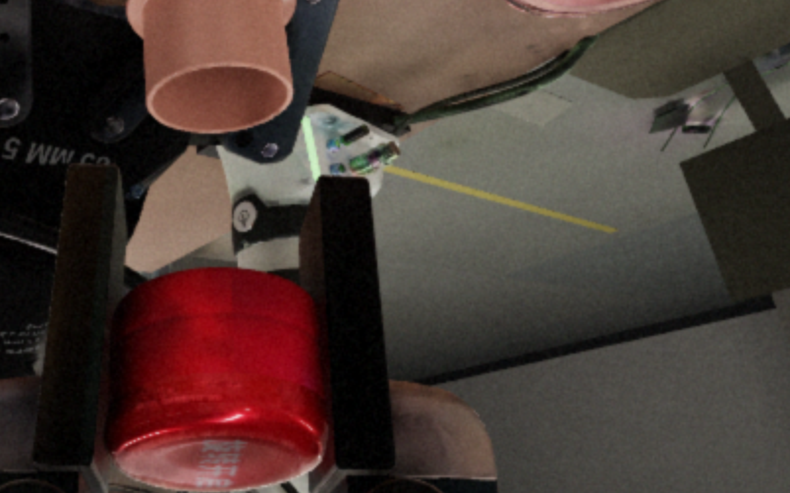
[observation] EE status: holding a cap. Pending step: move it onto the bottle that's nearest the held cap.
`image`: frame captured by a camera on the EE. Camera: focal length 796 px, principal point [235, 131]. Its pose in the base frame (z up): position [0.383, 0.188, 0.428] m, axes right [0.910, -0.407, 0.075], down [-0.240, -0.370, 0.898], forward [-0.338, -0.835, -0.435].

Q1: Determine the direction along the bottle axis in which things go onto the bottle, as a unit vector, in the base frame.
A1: [0.00, 0.00, -1.00]

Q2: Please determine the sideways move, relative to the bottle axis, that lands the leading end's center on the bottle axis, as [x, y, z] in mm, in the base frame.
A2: [0.8, -4.9, 0.0]

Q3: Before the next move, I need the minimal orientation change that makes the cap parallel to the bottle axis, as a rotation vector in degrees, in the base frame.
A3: [14, -3, 0]

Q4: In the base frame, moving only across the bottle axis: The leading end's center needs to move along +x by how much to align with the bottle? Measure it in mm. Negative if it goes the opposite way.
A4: 1

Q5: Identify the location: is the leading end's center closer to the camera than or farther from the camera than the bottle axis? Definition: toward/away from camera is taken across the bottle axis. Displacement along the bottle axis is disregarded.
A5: closer

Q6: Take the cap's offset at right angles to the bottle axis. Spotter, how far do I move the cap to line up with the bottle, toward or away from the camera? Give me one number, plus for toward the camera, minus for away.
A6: -4 mm

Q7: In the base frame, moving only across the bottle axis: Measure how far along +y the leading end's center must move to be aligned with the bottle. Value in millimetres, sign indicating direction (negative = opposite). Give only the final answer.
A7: -5

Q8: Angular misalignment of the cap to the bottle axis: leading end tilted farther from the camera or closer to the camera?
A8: farther

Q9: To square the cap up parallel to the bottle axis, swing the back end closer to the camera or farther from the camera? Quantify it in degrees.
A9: farther, 14°

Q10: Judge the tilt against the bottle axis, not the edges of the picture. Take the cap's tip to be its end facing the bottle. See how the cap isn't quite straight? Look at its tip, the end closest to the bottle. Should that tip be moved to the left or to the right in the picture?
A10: Left

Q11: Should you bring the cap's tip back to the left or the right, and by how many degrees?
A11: The left, 3°

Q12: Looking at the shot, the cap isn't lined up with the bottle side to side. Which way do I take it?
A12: Right

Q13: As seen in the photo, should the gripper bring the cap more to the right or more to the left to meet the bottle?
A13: It should bring it more to the right.
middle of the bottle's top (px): [220, 102]
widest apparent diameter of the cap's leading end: 208 px
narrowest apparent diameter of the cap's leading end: 96 px
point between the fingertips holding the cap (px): [216, 211]
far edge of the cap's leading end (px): [219, 361]
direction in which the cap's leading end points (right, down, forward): [-0.03, -0.77, 0.64]
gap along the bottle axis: 35 mm
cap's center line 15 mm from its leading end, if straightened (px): [224, 435]
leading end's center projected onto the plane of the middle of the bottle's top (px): [201, 90]
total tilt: 14°
